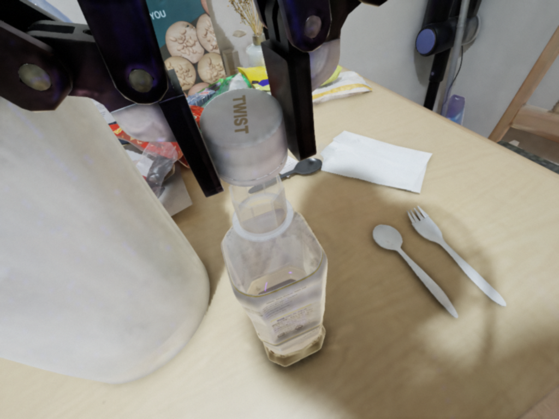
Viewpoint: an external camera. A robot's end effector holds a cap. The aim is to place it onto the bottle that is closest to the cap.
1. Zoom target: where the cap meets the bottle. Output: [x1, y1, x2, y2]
[130, 60, 330, 260]
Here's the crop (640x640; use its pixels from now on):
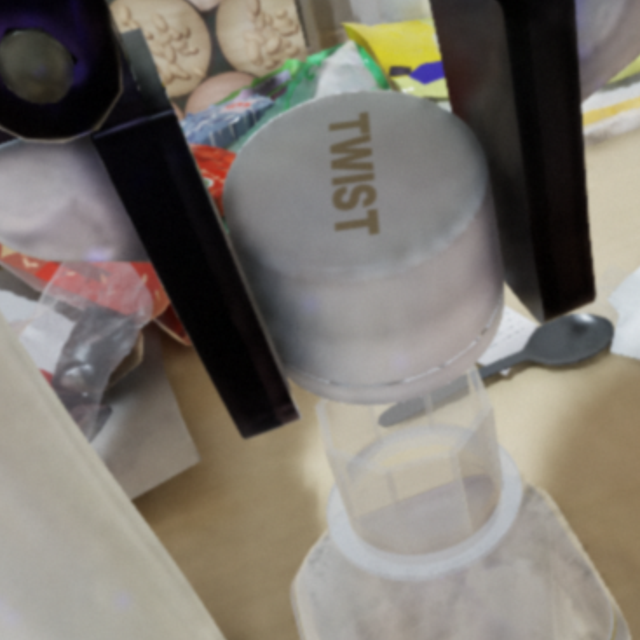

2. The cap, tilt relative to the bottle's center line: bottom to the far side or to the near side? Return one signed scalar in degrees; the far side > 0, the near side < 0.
13

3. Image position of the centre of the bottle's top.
[402, 406]

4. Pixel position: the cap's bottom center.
[382, 304]

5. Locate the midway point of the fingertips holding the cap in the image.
[400, 330]

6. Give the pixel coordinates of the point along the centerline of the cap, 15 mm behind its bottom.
[361, 218]

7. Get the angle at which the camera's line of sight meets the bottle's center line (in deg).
48

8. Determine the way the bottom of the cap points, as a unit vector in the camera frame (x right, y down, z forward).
[0.06, 0.48, 0.87]

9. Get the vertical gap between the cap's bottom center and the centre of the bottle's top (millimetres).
18.2

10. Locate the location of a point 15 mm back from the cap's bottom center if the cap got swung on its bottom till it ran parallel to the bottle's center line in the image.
[358, 200]

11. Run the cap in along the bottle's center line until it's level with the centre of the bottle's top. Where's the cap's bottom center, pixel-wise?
[406, 404]
